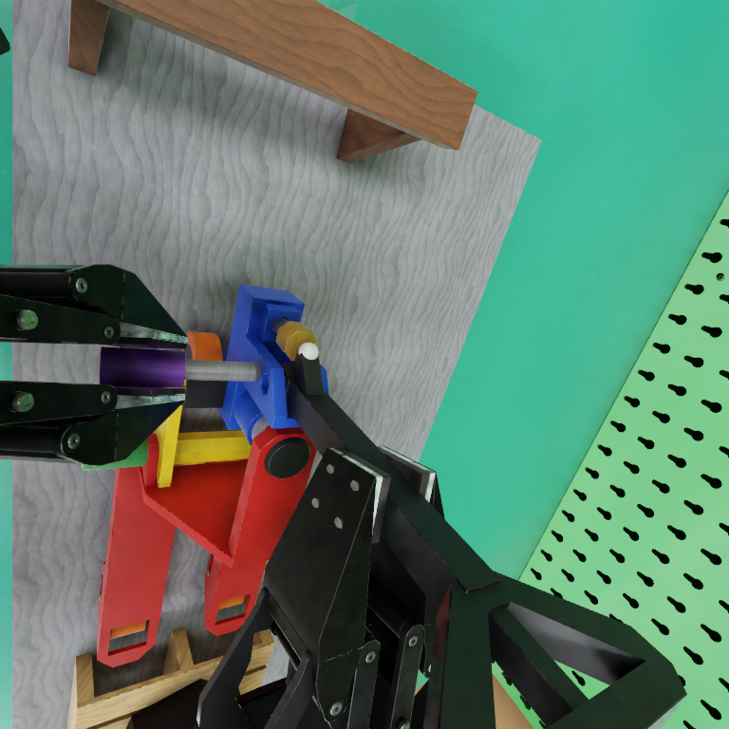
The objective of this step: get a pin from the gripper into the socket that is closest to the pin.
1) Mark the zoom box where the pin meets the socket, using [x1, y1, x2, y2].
[170, 310, 280, 420]
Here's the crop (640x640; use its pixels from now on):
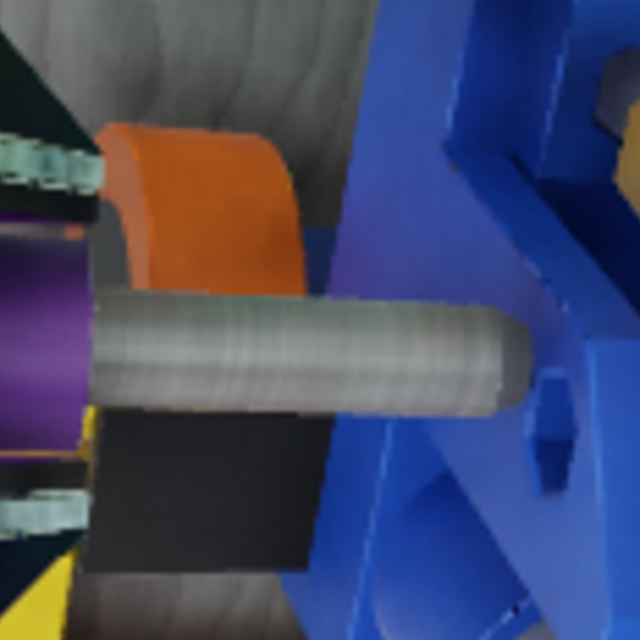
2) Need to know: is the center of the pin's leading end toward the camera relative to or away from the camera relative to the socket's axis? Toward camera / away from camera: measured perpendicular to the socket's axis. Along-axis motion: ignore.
Away
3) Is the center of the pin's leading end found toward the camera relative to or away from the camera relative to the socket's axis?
Away
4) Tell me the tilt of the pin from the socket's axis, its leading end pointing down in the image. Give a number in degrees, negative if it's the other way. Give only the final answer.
0
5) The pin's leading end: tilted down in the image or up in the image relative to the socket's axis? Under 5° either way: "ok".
ok
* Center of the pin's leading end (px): (521, 362)
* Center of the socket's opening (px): (550, 433)
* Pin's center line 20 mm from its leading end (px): (236, 352)
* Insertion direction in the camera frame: [0.83, 0.05, 0.55]
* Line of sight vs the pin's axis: 74°
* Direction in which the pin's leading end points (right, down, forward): [0.87, 0.04, 0.49]
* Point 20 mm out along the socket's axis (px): (269, 426)
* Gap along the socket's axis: 1.4 mm
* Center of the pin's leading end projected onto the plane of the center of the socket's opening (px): (539, 363)
